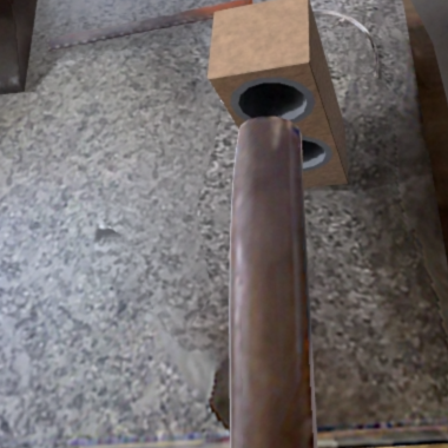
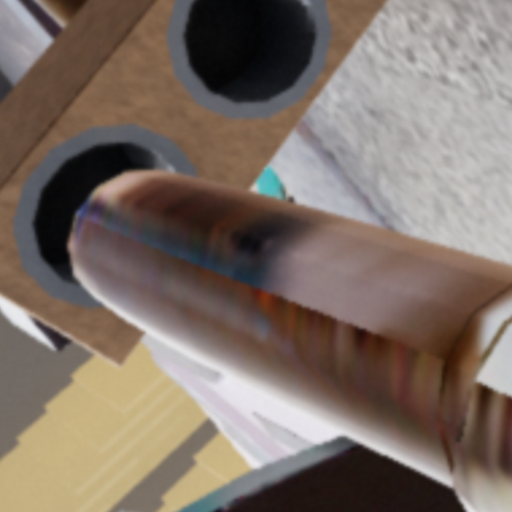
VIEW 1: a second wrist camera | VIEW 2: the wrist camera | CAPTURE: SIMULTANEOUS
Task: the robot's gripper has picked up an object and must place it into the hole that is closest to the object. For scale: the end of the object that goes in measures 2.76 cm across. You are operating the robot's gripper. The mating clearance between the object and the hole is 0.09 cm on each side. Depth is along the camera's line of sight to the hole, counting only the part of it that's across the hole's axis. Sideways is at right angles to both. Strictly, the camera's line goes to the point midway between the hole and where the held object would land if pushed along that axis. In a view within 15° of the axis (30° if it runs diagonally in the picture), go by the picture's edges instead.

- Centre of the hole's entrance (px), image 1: x=272, y=103
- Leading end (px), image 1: x=269, y=132
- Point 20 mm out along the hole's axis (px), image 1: x=271, y=143
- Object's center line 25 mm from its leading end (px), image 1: x=268, y=187
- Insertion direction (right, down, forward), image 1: [0.03, -0.86, 0.50]
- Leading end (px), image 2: x=138, y=236
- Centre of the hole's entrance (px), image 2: x=112, y=215
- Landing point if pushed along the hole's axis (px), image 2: x=109, y=223
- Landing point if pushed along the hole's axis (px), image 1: x=270, y=101
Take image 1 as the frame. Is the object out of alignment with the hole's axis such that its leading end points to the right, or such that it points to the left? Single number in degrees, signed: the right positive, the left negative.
-1
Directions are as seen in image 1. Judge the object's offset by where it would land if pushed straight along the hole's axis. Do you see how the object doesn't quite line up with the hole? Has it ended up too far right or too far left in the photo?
It's ended up too far left.
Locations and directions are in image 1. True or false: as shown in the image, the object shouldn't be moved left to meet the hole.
True
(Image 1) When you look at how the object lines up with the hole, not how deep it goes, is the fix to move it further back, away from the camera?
Yes
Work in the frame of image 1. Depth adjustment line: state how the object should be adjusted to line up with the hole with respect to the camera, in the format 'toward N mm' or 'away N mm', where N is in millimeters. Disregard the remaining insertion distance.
away 1.3 mm
